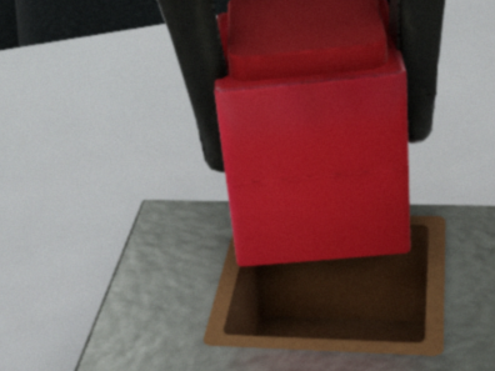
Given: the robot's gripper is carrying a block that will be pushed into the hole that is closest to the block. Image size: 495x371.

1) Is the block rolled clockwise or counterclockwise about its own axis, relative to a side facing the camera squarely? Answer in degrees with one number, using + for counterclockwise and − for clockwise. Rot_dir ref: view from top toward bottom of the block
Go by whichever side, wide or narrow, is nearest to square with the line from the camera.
1

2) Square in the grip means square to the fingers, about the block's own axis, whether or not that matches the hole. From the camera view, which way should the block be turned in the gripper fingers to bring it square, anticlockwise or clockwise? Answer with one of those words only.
anticlockwise

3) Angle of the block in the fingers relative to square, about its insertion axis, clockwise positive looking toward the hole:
+6°

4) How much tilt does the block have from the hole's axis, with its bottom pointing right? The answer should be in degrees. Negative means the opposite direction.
1

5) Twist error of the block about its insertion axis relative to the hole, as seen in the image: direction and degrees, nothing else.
counterclockwise 9°

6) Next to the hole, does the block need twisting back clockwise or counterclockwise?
clockwise

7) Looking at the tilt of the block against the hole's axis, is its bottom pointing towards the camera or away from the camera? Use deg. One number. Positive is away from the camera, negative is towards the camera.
0

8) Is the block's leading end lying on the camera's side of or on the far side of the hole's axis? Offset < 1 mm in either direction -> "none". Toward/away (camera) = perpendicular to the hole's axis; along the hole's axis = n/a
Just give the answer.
far side

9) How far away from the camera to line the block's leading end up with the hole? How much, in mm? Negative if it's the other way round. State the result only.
-13

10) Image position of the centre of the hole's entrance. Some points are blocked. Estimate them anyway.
[330, 277]

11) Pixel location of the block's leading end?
[318, 211]

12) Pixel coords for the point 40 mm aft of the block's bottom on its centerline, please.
[303, 21]

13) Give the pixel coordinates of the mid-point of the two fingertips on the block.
[317, 153]

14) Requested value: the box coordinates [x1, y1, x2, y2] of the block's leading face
[236, 160, 411, 267]

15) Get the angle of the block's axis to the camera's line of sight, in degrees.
56°

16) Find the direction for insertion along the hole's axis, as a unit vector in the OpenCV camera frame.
[0.10, 0.82, 0.56]

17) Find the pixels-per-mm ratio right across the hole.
5.4

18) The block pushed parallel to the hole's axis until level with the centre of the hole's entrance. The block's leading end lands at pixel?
[319, 236]
